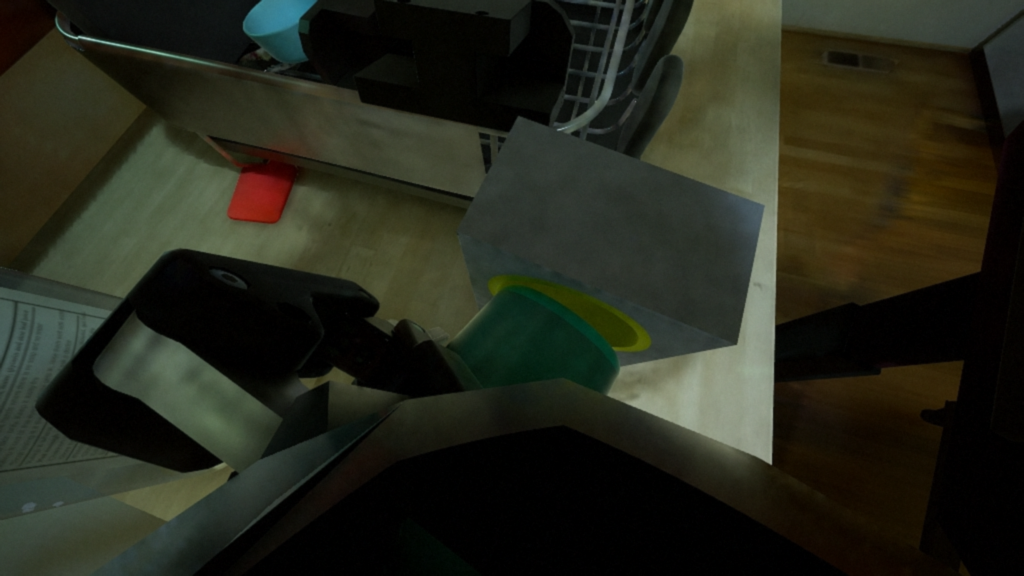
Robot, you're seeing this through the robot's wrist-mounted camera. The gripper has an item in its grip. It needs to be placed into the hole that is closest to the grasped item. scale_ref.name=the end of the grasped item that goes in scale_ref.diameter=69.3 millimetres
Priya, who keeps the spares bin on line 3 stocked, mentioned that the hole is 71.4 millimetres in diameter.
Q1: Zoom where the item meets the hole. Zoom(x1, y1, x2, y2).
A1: zoom(460, 200, 720, 460)
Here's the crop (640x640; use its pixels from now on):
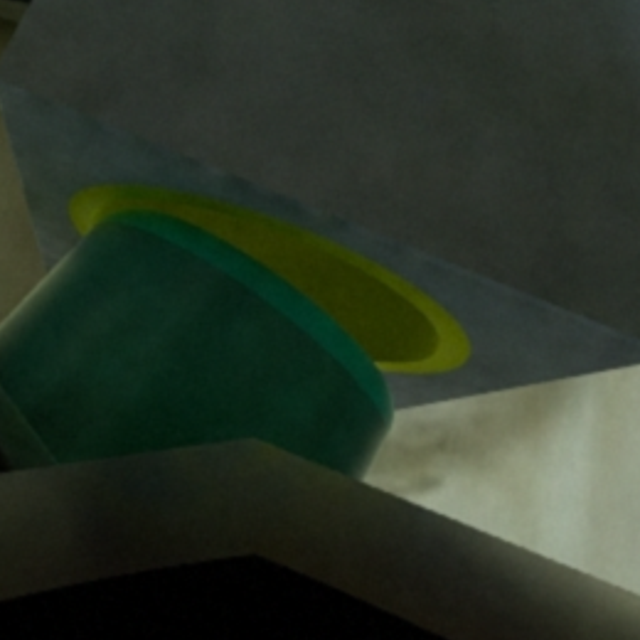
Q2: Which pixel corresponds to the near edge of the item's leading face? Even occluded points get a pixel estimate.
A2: x=264, y=262
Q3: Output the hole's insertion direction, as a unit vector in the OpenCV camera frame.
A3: [0.39, -0.87, 0.29]
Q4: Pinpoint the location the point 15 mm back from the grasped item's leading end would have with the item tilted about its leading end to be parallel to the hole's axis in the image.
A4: x=214, y=389
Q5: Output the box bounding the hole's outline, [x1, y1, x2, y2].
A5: [91, 199, 439, 362]
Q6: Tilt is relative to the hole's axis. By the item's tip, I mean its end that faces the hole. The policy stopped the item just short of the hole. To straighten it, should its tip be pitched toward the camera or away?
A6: Its tip should be pitched toward the camera.
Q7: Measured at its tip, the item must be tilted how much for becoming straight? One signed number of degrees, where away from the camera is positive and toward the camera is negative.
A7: -2°
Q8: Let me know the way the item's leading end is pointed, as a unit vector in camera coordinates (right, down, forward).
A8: [0.60, -0.75, 0.27]
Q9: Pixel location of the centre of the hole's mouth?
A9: x=254, y=288
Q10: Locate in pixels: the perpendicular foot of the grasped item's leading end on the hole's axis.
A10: x=241, y=323
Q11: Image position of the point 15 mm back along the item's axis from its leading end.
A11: x=197, y=378
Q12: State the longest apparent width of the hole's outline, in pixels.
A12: 370
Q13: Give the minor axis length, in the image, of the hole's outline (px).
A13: 101
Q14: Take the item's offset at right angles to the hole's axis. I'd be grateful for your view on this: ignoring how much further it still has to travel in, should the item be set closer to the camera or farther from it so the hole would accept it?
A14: farther
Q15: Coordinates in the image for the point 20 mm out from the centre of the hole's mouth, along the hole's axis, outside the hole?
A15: x=218, y=381
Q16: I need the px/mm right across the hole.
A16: 5.1
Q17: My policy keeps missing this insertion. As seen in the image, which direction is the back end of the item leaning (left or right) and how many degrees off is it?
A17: Left, 14 degrees
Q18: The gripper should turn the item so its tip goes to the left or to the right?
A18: So the tip goes to the left.
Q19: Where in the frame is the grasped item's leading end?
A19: x=243, y=314
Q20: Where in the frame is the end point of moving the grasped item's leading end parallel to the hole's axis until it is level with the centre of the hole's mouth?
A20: x=257, y=278
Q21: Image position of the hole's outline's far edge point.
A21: x=240, y=325
